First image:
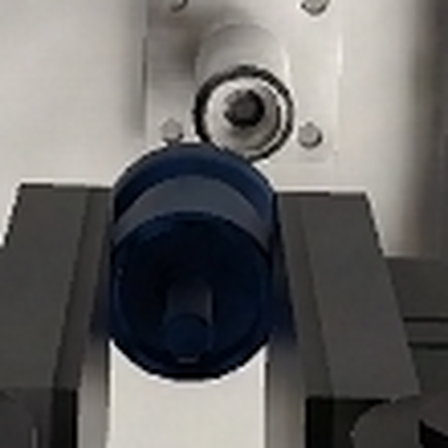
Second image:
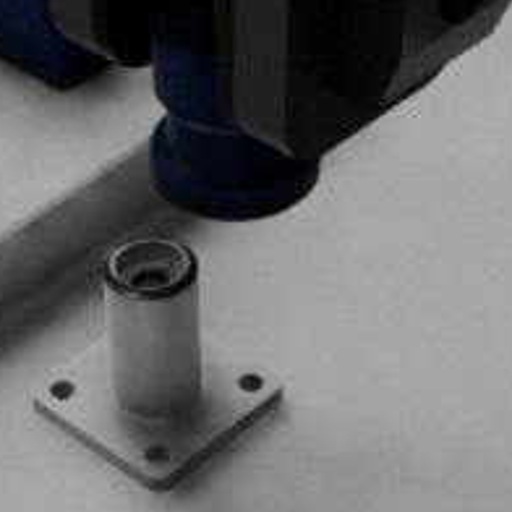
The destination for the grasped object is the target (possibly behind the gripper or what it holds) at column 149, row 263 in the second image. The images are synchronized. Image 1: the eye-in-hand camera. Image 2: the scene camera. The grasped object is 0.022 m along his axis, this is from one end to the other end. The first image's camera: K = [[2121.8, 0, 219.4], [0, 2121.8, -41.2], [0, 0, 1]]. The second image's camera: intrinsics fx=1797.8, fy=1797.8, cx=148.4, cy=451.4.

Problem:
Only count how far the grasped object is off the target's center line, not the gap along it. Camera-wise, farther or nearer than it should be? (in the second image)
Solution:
Farther
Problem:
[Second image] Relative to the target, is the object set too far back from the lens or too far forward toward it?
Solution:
Too far back from the lens, 2.1 mm.
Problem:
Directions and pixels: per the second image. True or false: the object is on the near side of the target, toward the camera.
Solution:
False
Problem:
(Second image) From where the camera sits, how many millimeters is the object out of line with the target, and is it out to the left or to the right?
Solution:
7.6 mm, to the right
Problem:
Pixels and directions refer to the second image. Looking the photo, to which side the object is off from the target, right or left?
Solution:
Right
